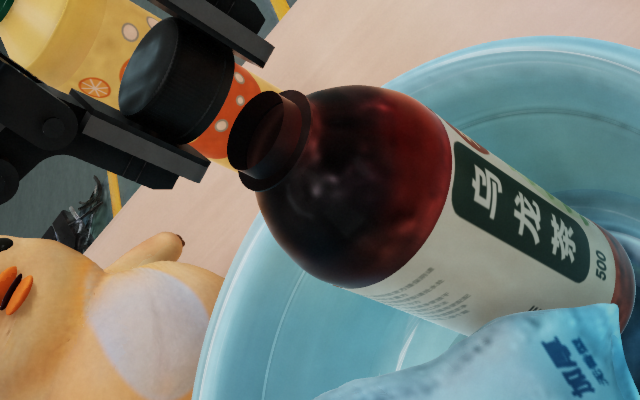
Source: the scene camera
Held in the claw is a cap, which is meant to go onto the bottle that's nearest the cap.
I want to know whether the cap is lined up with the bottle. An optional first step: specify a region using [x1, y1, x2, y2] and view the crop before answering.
[110, 20, 370, 280]
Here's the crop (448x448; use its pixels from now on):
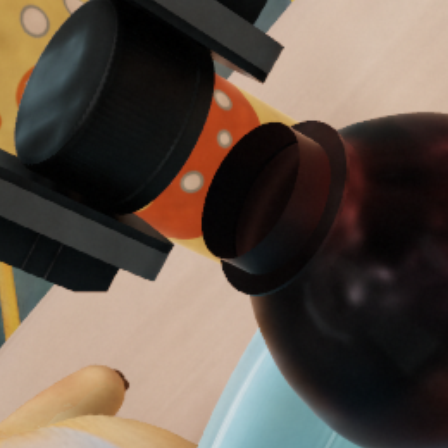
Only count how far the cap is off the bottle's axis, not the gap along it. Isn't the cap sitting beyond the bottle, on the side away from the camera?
Yes
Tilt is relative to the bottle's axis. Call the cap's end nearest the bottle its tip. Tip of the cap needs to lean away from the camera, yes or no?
Yes
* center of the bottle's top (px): [279, 206]
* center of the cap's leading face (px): [156, 128]
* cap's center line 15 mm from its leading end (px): [77, 85]
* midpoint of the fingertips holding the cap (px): [166, 134]
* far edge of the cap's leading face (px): [121, 110]
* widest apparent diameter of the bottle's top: 189 px
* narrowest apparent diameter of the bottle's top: 103 px
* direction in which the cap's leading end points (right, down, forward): [0.72, 0.36, 0.60]
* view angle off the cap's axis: 64.8 degrees
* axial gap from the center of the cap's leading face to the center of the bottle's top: 23.8 mm
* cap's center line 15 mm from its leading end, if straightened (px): [78, 86]
